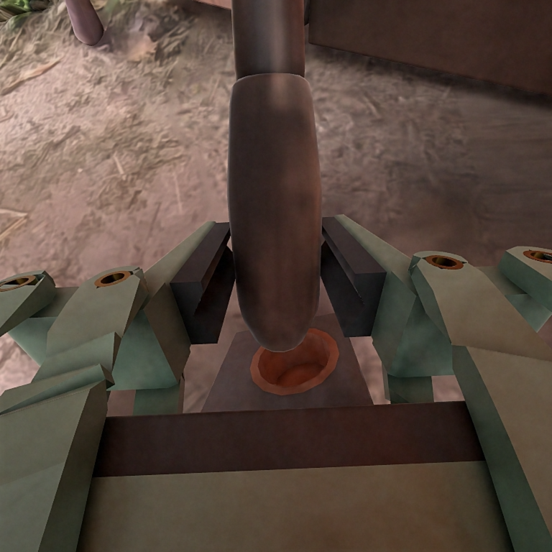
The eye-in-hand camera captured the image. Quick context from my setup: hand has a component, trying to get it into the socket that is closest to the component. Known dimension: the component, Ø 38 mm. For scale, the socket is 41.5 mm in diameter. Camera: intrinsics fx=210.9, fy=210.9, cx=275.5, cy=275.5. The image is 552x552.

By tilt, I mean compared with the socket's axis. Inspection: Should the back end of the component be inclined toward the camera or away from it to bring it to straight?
The back end should be inclined 16° away from the camera.
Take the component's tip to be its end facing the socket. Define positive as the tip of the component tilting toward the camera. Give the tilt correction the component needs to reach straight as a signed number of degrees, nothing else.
16
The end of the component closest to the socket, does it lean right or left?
It leans left.
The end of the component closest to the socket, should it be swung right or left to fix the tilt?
It should be swung right.
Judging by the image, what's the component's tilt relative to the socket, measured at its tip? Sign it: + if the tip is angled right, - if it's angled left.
-12°
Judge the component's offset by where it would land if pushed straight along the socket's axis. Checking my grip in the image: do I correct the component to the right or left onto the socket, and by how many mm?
Right, 3 mm
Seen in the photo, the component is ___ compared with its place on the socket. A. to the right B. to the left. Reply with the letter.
B
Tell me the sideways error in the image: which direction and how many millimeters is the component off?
Left, 3 mm
